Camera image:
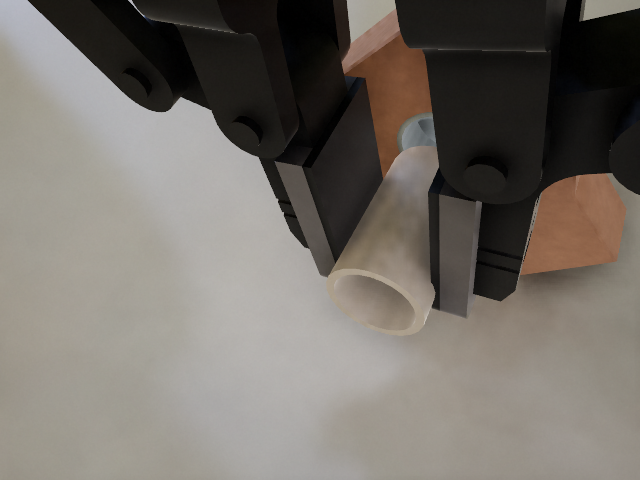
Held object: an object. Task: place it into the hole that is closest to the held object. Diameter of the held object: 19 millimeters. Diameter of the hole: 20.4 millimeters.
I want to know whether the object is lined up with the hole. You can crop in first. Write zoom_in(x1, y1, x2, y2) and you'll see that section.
zoom_in(240, 40, 590, 390)
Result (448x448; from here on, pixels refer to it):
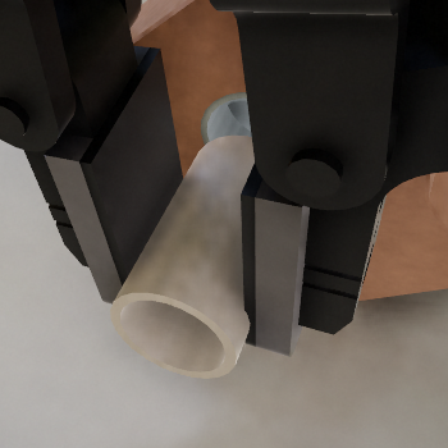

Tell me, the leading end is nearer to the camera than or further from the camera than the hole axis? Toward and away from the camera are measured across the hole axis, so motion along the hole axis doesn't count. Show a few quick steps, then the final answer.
Leading end at (247, 180), hole at (258, 140)
Gap along the axis ≈ 14.9 mm
Pushed straight in, it lands at (273, 121)
Its miss has a component of 23.2 px nearer to the camera
Scale that way ≈ 3.89 px/mm
Offset = 23.2 / 3.89 = 6.0 mm
=> Nearer

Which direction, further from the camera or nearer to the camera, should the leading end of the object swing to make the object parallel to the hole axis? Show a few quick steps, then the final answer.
Leading end at (247, 180)
30 mm back along its center line: (181, 316)
If it were straight, that would be at (182, 326)
The difference has a component of 7.9 px nearer to the camera
At about 3.04 px/mm, that's 7.9 / 3.04 = 2.6 mm
Its back end leans asin(2.6 / 30) = 5° that way, so its leading end points further from the camera
=> Nearer
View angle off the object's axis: 45°
